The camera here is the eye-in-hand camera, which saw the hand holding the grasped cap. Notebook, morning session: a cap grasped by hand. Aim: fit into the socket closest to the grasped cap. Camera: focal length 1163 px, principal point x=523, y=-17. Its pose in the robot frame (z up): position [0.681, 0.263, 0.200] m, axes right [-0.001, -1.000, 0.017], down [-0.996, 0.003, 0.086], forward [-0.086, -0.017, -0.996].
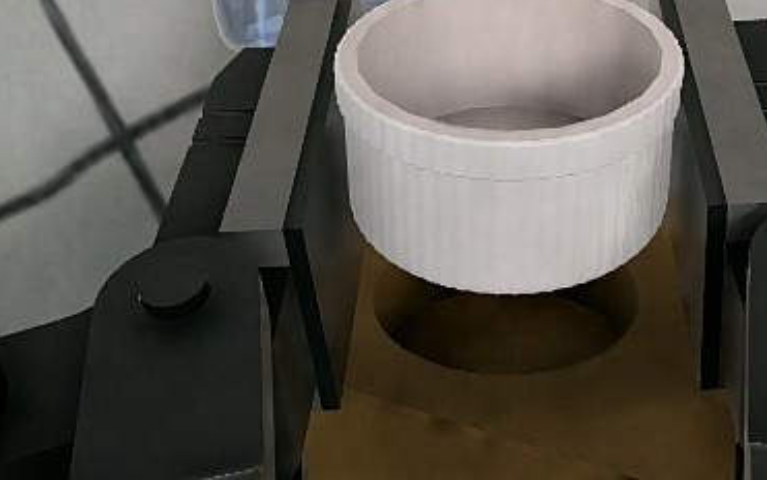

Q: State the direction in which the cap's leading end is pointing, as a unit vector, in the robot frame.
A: [-0.94, 0.00, -0.34]
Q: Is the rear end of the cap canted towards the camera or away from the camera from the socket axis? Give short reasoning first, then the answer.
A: If it were straight, the cap would be seen about 62° from end-on
It's seen about 55° from end-on
Its rear end leans 62 - 55 = 7° towards the camera, so its leading end points away from the camera
Answer: Towards
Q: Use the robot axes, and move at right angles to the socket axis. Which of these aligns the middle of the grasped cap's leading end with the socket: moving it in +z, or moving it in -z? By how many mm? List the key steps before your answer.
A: Move right ≈ -0.3 mm, along [-0.01, -1.00, 0.01]
Move away from the camera ≈ 19.2 mm, along [0.22, -0.01, -0.98]
z: -0.3 × 0.01 + 19.2 × -0.98 = -18.8 mm
Answer: -z, 18.8 mm
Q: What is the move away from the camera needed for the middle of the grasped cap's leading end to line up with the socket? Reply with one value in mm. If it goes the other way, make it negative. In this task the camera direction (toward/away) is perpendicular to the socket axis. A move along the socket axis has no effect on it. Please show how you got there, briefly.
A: Leading end at x=508, y=196, socket at x=506, y=291
Gap along the axis ≈ 23.0 mm
Pushed straight in, it lands at x=507, y=394
Its miss has a component of 101.8 px towards the camera
Scale that way ≈ 5.3 px/mm
Offset = 101.8 / 5.3 = 19.2 mm
Answer: 19.2
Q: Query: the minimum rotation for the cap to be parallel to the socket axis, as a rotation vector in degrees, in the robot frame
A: [0, 7, 0]
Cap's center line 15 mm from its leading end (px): x=509, y=63
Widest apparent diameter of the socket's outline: 266 px
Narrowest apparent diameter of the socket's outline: 149 px
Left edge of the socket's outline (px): x=372, y=291
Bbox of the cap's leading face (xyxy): [351, 114, 665, 302]
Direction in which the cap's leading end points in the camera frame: [-0.01, 0.91, 0.42]
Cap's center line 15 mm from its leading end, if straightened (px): x=509, y=54
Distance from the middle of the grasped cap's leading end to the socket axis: 19.2 mm
